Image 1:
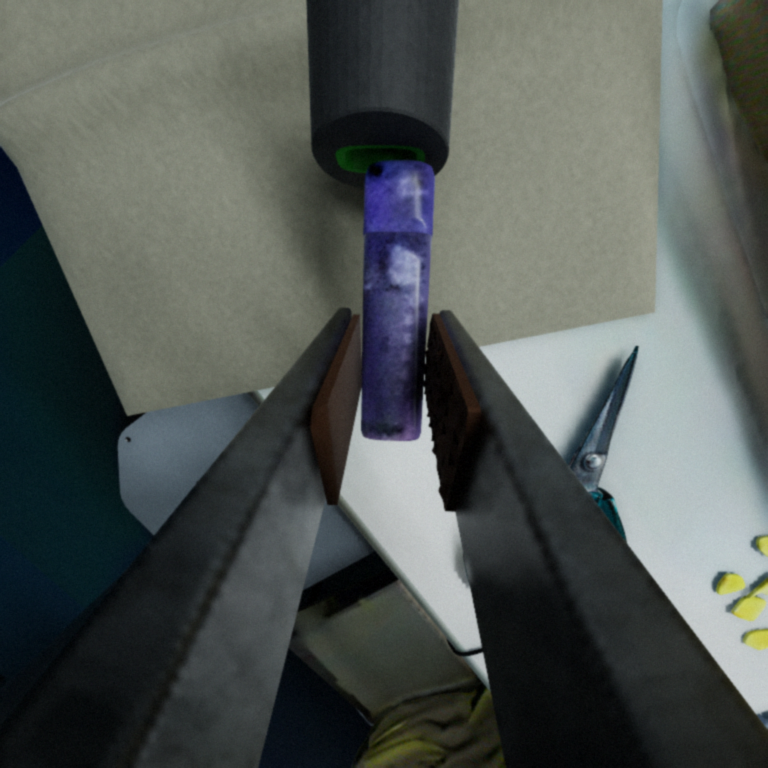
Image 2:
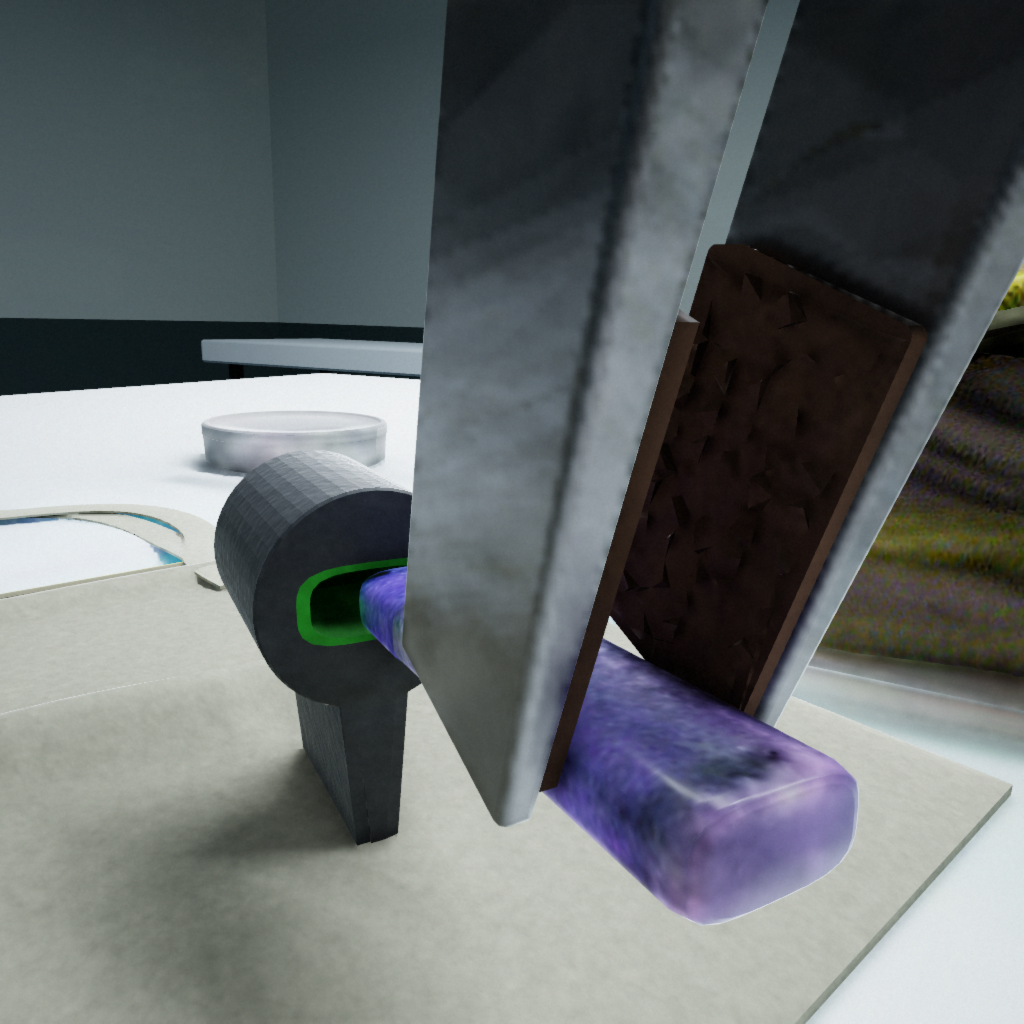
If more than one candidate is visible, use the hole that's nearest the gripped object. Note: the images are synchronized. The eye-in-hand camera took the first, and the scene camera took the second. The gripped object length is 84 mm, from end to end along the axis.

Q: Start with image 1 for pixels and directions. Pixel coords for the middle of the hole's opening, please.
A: (380, 160)
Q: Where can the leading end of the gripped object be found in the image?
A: (400, 169)
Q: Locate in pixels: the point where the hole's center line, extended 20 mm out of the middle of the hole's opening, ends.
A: (379, 233)
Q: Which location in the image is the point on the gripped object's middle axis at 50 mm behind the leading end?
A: (394, 339)
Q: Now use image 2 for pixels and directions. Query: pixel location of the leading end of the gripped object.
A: (411, 592)
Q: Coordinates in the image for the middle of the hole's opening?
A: (372, 601)
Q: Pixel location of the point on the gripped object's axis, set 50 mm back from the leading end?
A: (564, 697)
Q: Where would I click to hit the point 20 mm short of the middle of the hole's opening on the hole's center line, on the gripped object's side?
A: (415, 643)
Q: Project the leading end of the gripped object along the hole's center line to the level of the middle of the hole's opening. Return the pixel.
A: (405, 587)
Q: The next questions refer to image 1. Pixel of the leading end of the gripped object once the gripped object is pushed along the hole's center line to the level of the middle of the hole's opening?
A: (400, 157)
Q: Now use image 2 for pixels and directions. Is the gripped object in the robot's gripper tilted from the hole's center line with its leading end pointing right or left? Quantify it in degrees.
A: 0 deg
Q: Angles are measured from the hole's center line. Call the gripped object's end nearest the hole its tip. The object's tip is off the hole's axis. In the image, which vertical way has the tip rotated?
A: Down
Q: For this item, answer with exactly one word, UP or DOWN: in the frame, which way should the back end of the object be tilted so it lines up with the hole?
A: DOWN
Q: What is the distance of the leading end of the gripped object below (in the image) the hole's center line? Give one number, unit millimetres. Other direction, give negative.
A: -1.5
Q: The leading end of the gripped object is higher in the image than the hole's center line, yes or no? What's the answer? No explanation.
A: Yes
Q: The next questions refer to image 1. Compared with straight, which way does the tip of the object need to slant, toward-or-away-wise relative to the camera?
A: Toward the camera
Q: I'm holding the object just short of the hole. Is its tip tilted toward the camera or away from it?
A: Away from the camera.
